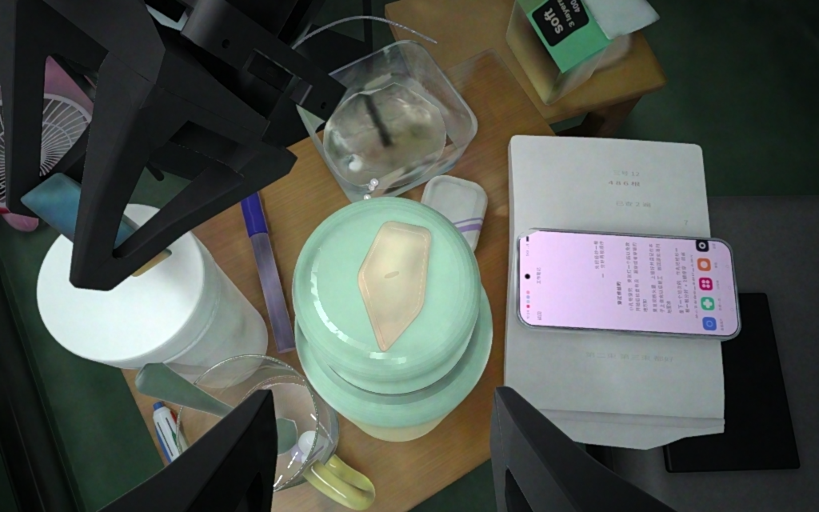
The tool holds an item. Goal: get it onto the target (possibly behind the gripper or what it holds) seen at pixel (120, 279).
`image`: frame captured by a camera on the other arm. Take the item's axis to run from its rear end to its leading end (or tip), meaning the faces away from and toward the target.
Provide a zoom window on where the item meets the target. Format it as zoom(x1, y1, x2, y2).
zoom(0, 80, 420, 500)
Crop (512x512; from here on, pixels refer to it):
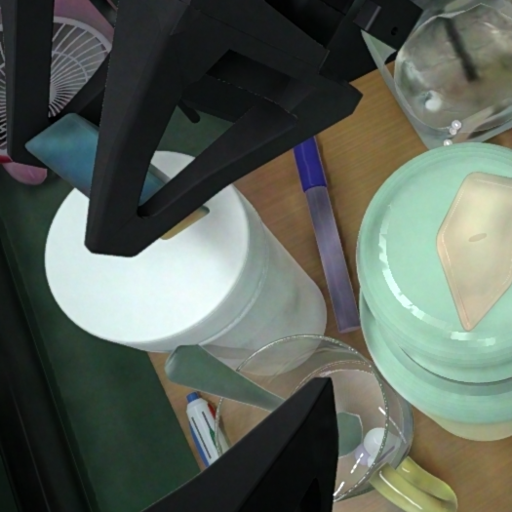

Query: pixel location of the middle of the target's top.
[146, 242]

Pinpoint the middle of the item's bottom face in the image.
[145, 192]

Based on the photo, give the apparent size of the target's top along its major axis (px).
211 px

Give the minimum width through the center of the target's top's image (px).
183 px

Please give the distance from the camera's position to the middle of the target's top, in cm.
29.6 cm

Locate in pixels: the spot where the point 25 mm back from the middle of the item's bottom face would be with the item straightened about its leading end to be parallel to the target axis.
[109, 164]

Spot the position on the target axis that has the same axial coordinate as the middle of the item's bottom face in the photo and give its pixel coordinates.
[102, 215]

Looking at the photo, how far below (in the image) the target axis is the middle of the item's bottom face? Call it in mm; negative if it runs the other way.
-7.8

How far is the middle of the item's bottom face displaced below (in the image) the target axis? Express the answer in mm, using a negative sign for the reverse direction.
-7.8

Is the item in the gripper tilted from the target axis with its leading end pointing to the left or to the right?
right

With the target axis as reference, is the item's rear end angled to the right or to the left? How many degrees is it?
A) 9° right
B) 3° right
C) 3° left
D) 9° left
D

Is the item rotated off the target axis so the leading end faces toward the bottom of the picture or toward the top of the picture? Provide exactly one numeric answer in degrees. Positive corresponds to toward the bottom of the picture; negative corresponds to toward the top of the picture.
-1
